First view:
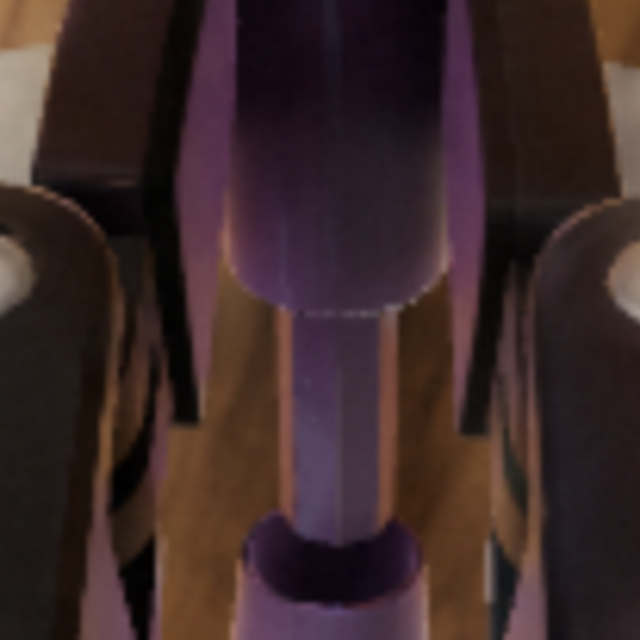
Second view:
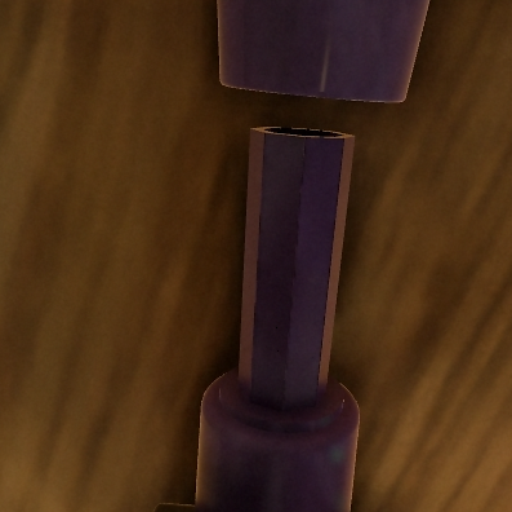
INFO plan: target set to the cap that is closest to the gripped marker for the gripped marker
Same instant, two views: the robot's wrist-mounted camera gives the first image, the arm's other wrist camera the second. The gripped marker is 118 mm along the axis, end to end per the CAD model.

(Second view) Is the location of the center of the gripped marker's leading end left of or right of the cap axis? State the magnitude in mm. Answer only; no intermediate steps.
0 mm
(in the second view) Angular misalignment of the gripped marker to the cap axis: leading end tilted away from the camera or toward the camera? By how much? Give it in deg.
Away, 1°
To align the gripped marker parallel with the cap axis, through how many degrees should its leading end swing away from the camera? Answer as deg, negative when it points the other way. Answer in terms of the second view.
-1
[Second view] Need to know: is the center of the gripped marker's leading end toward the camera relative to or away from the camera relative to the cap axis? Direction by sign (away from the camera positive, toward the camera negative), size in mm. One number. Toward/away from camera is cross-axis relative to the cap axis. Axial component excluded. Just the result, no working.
2
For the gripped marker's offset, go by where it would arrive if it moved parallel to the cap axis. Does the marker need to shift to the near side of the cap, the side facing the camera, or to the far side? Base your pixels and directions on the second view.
near
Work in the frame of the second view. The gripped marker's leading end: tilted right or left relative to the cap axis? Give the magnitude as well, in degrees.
Left, 1°
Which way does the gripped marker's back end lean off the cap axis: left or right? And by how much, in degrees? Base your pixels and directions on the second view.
Right, 1°
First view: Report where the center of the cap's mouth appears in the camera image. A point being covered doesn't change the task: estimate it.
[332, 552]
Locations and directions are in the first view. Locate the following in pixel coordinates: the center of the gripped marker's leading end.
[337, 509]
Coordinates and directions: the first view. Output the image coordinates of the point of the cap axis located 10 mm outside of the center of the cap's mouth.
[334, 465]
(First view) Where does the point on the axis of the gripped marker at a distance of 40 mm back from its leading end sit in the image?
[338, 101]
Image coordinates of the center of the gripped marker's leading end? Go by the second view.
[302, 132]
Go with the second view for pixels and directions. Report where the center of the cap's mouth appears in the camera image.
[312, 93]
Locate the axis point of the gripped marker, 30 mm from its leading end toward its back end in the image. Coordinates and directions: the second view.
[278, 428]
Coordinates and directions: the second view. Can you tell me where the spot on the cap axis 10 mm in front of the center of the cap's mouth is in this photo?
[299, 215]
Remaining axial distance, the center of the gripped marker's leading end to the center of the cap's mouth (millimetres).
3 mm
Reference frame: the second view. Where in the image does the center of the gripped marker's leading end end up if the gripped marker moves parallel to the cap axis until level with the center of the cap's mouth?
[306, 92]
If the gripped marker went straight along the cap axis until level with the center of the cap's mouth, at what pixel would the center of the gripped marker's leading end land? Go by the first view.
[336, 536]
